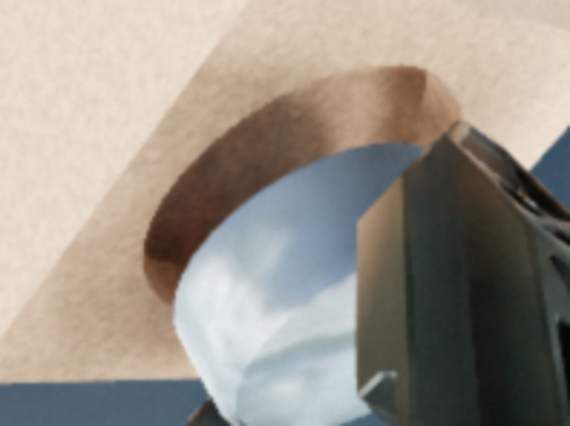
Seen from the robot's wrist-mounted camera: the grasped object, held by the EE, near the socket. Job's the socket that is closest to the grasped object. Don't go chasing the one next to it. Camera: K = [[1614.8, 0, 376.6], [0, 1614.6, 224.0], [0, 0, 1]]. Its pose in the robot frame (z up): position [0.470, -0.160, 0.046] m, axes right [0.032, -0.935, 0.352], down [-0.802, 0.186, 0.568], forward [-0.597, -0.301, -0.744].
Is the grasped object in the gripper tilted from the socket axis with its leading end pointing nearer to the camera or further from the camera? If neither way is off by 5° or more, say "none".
none
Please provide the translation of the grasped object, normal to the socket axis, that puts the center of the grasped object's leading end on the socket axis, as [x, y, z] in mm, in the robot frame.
[6.2, 0.3, 2.0]
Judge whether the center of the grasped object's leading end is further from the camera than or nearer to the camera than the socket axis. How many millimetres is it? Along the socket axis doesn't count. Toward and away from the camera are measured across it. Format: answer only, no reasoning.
Further, 6 mm
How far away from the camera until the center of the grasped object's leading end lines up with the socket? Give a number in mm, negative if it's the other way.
-6
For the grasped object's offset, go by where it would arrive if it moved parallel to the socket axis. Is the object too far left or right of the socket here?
left
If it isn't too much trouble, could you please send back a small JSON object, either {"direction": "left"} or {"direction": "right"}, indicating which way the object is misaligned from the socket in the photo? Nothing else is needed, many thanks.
{"direction": "left"}
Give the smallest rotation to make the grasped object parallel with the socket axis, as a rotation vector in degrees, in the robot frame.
[1, 0, 0]
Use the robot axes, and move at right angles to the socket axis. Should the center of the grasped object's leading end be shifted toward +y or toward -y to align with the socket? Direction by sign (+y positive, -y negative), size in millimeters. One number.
0
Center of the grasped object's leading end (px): [317, 251]
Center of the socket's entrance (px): [307, 197]
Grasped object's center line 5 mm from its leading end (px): [338, 285]
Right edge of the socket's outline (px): [459, 99]
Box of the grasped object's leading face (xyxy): [170, 138, 456, 353]
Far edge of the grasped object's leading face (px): [357, 311]
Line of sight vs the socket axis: 60°
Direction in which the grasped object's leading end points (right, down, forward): [-0.48, -0.74, 0.48]
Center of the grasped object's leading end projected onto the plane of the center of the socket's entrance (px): [304, 230]
